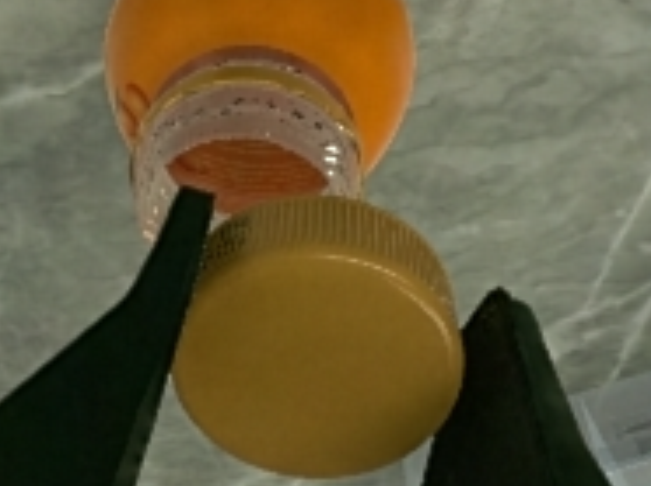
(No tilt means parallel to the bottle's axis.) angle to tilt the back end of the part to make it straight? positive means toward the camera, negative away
-7°
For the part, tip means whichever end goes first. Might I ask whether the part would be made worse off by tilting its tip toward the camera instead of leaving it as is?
No
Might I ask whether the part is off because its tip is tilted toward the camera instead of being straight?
No
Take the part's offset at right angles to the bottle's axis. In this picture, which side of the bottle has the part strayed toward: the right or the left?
It has strayed toward the right.
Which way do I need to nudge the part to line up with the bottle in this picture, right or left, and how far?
Left, 11.9 mm
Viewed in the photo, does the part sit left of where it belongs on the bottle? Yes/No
No
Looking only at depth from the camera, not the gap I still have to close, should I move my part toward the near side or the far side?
Toward the near side.
